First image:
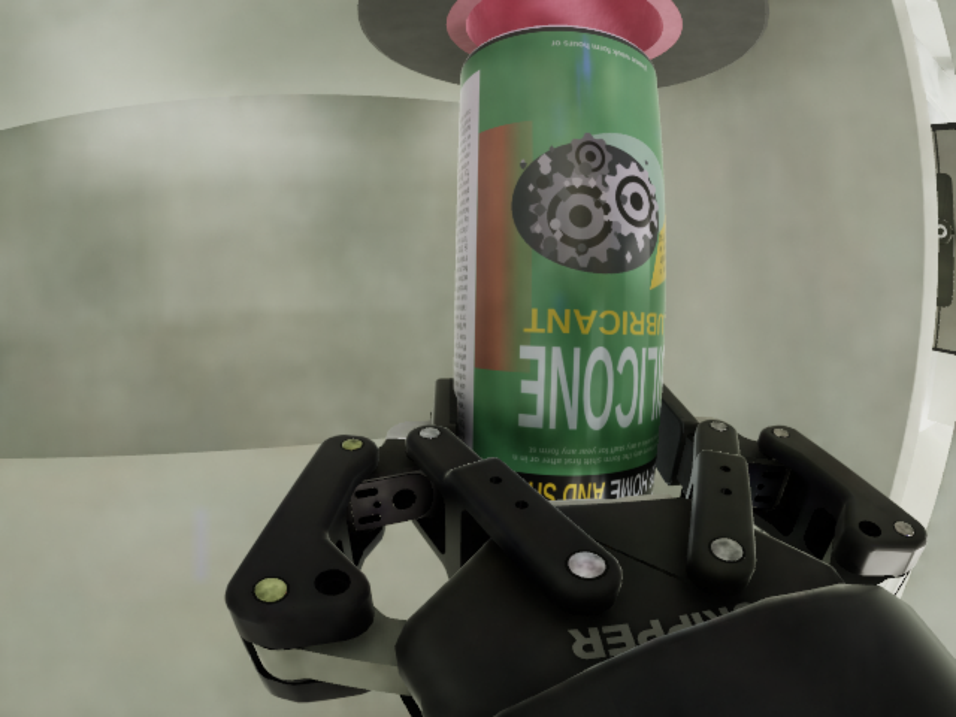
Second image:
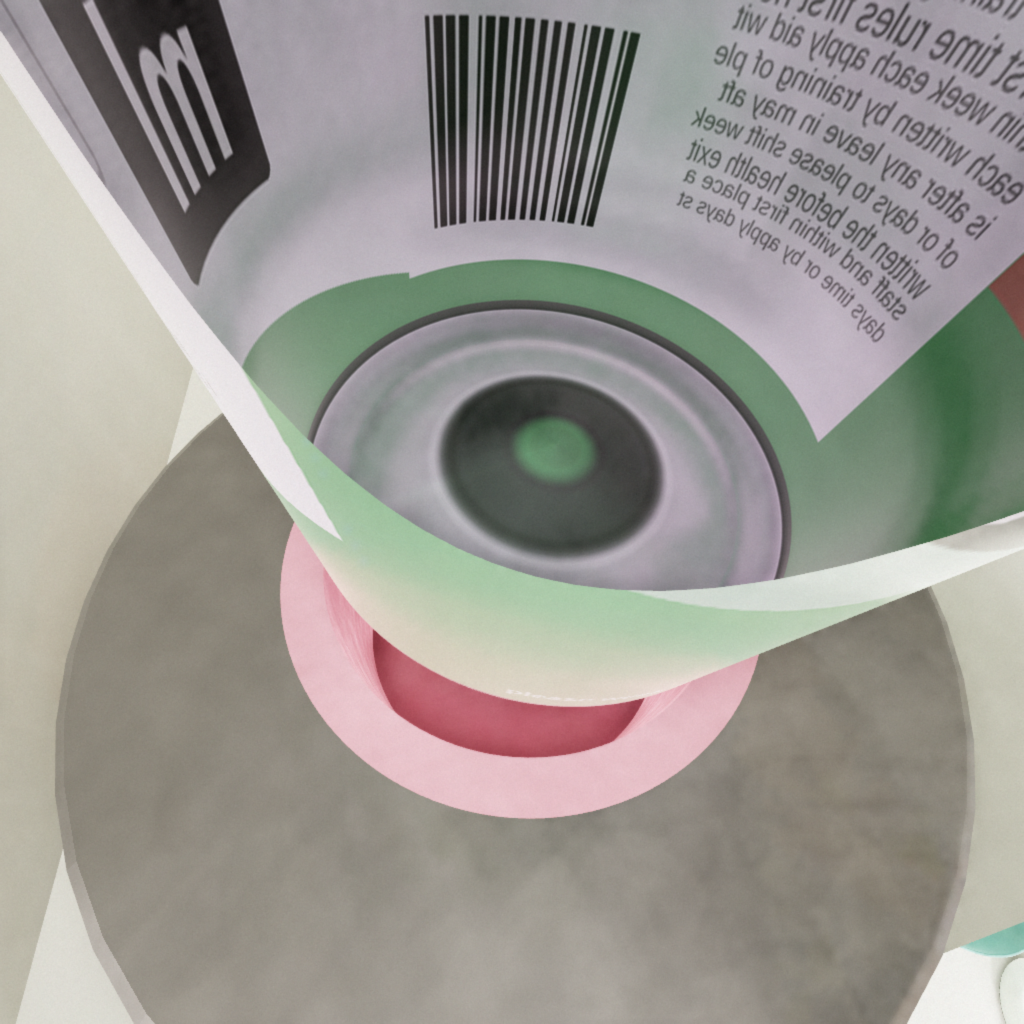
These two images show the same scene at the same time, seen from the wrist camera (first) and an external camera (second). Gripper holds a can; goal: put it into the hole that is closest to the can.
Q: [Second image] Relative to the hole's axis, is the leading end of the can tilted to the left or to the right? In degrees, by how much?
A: Left, 4°
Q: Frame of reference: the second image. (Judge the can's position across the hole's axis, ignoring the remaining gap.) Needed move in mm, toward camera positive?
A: 2 mm
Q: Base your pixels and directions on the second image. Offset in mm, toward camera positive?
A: -2 mm
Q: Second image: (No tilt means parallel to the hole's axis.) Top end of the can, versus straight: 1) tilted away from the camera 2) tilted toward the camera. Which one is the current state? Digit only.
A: 2
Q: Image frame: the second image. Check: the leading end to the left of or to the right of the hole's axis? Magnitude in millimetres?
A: Right, 2 mm
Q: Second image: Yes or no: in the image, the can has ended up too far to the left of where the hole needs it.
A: No
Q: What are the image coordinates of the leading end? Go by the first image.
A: (558, 72)
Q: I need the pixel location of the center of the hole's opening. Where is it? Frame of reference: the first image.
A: (564, 30)
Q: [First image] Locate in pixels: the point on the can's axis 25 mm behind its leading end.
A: (560, 137)
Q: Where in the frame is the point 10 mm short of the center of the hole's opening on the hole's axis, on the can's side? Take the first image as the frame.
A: (565, 54)
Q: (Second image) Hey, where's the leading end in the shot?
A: (550, 465)
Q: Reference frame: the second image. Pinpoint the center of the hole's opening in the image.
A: (525, 536)
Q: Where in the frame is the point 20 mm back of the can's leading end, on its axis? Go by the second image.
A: (582, 354)
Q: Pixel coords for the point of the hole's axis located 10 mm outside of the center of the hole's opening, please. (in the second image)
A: (528, 503)
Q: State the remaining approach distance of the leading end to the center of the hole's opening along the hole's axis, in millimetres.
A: 18 mm
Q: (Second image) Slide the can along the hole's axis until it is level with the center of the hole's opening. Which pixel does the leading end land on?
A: (539, 530)
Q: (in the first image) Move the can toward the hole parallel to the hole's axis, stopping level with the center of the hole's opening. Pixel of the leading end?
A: (556, 29)
